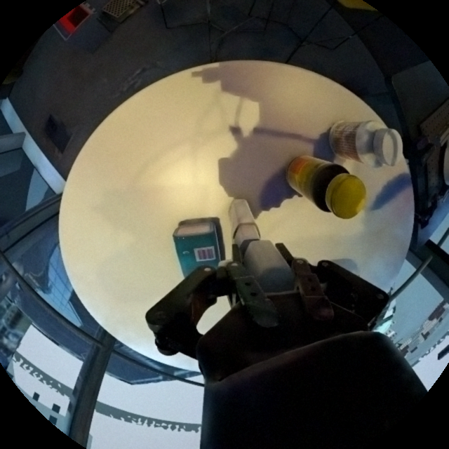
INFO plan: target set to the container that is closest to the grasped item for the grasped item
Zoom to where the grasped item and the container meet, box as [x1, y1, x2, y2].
[200, 220, 320, 340]
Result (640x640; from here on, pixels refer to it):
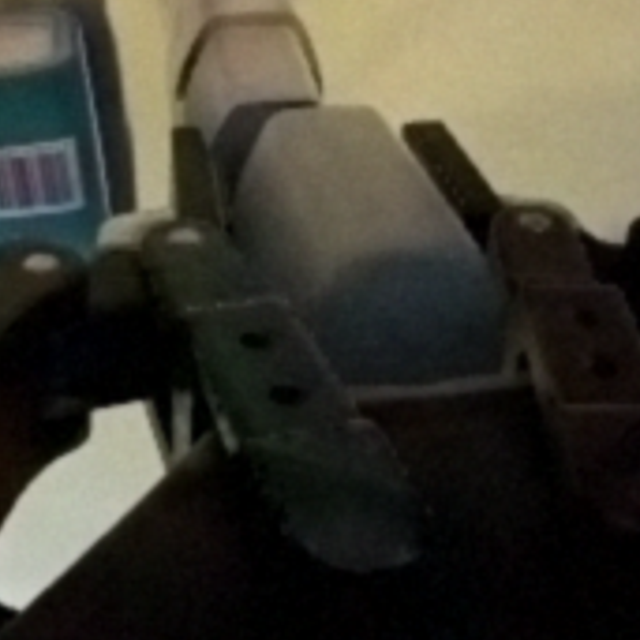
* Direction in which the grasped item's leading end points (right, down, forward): [-0.04, -0.28, 0.96]
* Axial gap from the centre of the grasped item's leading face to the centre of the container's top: 12.5 mm
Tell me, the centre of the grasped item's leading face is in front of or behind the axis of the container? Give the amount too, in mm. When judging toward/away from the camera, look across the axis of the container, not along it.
In front, 0.2 mm
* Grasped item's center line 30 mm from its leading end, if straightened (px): (358, 381)
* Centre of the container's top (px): (270, 203)
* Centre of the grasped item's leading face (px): (317, 240)
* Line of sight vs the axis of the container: 38.6°
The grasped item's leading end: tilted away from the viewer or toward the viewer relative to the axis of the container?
Away
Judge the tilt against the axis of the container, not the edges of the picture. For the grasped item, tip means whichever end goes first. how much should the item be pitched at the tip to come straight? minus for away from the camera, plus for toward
+9.5°
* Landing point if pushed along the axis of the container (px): (303, 192)
